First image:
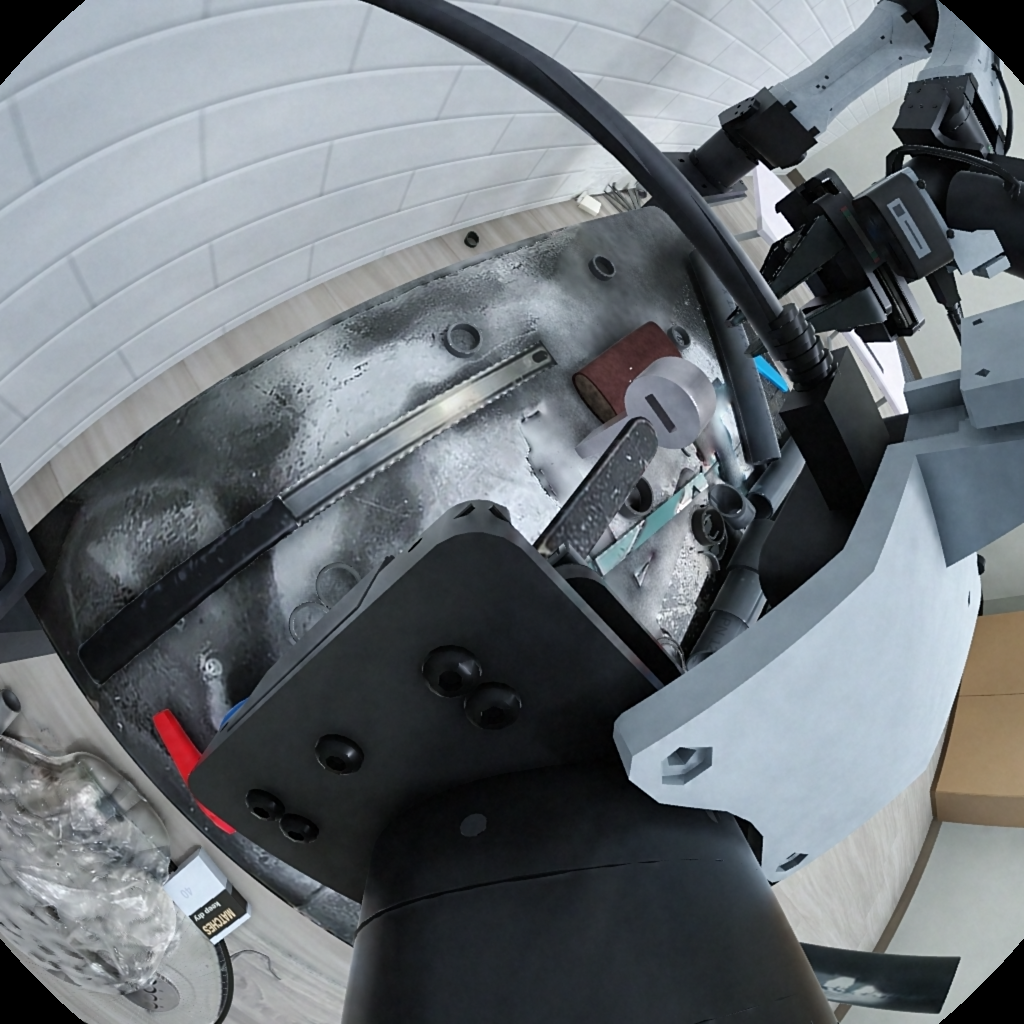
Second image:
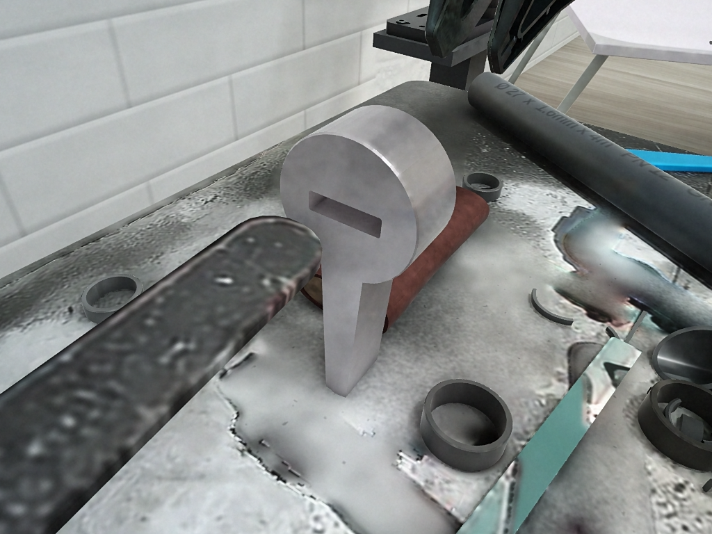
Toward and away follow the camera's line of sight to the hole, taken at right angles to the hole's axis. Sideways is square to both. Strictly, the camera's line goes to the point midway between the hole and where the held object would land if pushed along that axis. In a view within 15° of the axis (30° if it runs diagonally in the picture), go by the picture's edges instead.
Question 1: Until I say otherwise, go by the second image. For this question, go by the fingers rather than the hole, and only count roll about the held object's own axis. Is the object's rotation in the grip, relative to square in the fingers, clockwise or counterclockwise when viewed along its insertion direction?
Clockwise

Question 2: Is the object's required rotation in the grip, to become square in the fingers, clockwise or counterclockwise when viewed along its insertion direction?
Counterclockwise

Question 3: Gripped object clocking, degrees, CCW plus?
-8.2°

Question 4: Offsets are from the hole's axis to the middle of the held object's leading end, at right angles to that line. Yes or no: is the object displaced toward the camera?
Yes

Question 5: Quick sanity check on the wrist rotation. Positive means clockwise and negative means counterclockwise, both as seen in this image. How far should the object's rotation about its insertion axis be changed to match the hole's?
-9.6°

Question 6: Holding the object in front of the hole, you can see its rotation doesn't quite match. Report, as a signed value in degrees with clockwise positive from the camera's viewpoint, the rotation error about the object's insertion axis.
+9.6 degrees

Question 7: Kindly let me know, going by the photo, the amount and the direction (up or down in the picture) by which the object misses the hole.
Up, 3.3 mm

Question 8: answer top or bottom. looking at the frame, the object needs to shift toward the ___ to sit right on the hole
bottom

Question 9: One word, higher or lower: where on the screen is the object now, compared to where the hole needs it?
higher

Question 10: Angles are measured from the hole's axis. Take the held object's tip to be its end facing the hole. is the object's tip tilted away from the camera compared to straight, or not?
yes

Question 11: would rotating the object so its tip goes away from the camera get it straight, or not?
no

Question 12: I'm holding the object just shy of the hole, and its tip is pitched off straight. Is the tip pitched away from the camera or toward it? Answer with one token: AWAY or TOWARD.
AWAY

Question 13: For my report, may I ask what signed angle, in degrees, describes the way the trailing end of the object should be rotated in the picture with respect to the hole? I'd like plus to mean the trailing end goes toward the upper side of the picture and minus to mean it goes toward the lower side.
+2.4°

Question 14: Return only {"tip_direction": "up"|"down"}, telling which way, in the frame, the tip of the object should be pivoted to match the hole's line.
{"tip_direction": "down"}

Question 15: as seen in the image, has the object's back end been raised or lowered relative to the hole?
it's been lowered.
